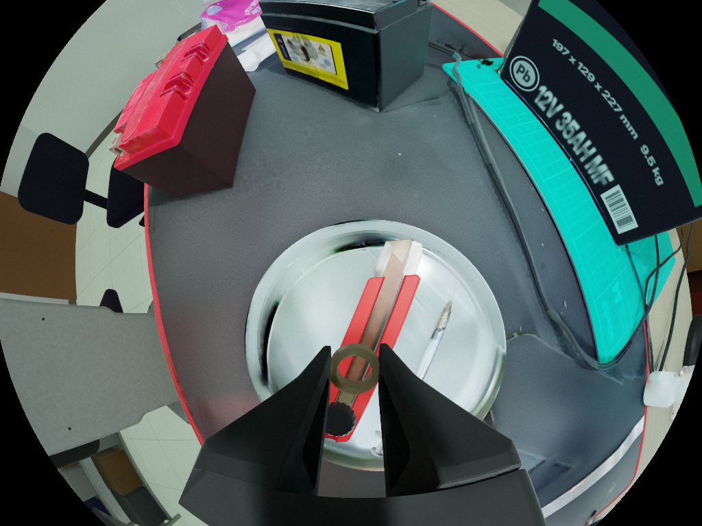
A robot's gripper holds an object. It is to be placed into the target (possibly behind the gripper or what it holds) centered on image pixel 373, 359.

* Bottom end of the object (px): [354, 366]
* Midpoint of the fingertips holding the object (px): [354, 355]
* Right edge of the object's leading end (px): [379, 365]
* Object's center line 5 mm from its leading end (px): [354, 370]
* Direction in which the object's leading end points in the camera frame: [0.05, 0.01, 1.00]
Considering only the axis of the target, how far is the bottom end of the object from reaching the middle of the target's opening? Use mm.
Can't tell exactly from nearly end-on: probably 14 to 29 mm. A look from the side would help.
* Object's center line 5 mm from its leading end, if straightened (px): [353, 368]
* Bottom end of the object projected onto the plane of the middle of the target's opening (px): [357, 358]
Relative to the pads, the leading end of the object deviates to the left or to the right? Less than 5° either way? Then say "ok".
ok
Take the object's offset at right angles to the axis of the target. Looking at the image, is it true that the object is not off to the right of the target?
Yes
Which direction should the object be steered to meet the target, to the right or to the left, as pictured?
It should be steered to the right.
